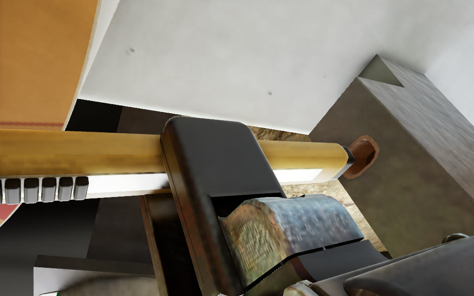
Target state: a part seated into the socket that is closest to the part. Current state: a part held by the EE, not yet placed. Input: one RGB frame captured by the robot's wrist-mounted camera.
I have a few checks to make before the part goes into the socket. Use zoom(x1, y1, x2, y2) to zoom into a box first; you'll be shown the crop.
zoom(230, 60, 440, 270)
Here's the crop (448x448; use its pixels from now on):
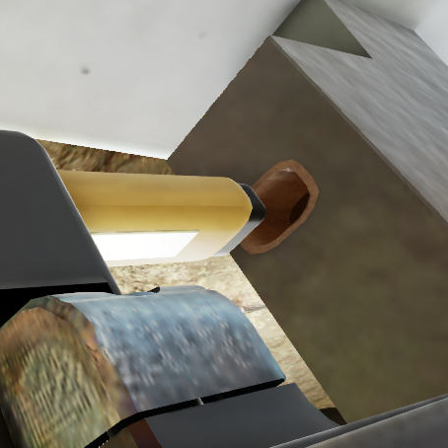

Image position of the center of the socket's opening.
(271, 208)

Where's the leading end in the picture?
(238, 220)

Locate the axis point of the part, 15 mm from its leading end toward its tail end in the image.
(173, 220)

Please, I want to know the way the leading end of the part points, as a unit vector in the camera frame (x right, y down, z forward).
[0.83, 0.02, 0.55]

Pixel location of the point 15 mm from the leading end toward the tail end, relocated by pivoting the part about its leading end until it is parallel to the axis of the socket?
(174, 221)

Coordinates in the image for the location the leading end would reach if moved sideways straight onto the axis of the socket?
(214, 209)

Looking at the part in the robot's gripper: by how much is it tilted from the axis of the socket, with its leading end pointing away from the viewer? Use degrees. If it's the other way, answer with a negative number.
-0.9

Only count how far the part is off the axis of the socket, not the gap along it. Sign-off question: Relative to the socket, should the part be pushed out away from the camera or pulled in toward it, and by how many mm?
Out away from the camera, 5 mm

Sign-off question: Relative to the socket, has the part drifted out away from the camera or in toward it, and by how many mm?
In toward the camera, 5 mm
